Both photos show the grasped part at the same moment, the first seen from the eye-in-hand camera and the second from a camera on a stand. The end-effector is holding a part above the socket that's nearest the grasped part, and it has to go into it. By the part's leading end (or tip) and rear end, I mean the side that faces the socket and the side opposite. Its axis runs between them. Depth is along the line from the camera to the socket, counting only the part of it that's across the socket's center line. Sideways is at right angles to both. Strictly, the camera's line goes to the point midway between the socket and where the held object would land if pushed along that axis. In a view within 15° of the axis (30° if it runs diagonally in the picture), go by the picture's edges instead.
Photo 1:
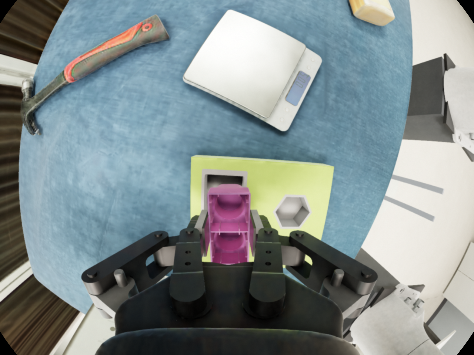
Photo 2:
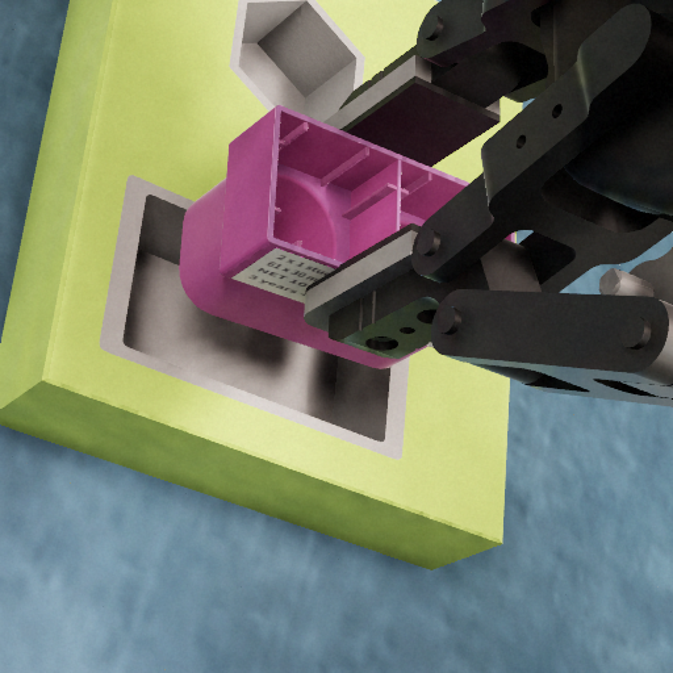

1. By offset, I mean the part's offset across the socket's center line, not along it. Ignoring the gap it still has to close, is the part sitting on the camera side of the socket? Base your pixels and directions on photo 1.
No
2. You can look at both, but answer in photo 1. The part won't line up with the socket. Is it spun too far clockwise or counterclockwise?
It's spun 3.5° too far counterclockwise.
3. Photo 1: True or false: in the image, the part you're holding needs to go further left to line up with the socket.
True
